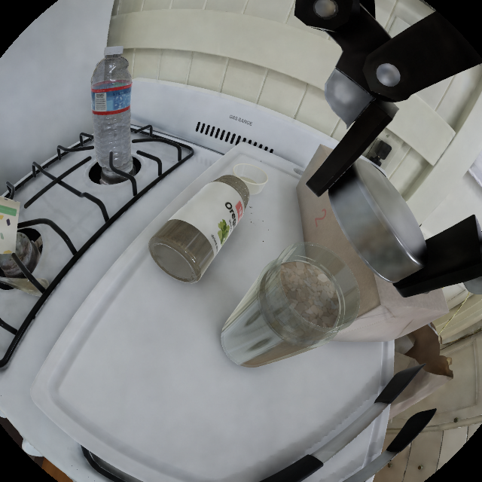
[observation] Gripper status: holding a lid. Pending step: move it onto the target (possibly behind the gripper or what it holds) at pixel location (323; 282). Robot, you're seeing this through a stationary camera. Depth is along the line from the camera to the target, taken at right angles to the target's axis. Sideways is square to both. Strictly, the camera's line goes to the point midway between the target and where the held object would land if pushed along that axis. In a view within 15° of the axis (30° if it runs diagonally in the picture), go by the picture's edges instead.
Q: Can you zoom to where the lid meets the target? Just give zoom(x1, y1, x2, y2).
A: zoom(230, 140, 460, 370)
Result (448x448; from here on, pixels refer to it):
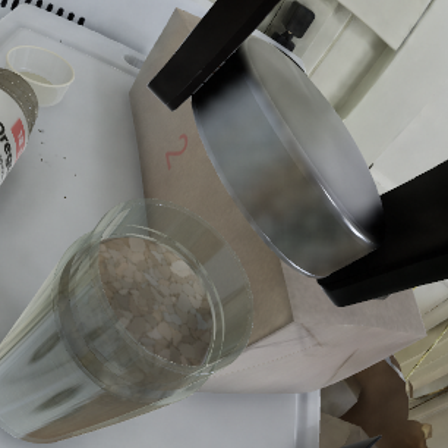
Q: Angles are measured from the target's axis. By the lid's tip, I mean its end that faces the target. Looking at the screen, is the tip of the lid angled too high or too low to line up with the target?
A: Too high
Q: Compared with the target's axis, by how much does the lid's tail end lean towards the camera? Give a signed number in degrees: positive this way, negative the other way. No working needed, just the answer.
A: -3
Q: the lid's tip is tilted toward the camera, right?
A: yes
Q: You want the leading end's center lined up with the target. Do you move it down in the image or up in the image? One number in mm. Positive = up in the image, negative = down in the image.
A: -2.5
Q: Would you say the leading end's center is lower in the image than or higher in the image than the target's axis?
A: higher
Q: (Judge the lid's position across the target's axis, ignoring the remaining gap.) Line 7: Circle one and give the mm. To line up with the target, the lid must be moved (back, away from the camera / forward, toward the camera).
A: Forward, toward the camera, 16.1 mm
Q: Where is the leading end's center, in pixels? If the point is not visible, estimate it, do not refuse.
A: (274, 168)
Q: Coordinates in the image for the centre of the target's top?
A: (181, 277)
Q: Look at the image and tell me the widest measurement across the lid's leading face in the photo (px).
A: 237 px
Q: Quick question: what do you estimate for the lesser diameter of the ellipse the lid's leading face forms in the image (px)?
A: 87 px
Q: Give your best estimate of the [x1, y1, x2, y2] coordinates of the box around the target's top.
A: [89, 196, 254, 375]
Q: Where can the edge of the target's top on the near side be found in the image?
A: (118, 333)
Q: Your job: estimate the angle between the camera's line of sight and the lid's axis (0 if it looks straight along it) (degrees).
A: 69°
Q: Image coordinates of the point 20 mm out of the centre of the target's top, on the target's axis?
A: (247, 216)
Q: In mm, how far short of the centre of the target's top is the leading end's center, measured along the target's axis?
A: 22.1 mm
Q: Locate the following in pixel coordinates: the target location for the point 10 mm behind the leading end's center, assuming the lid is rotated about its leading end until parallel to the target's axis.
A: (306, 130)
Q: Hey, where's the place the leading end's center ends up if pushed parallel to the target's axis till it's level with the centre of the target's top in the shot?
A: (210, 234)
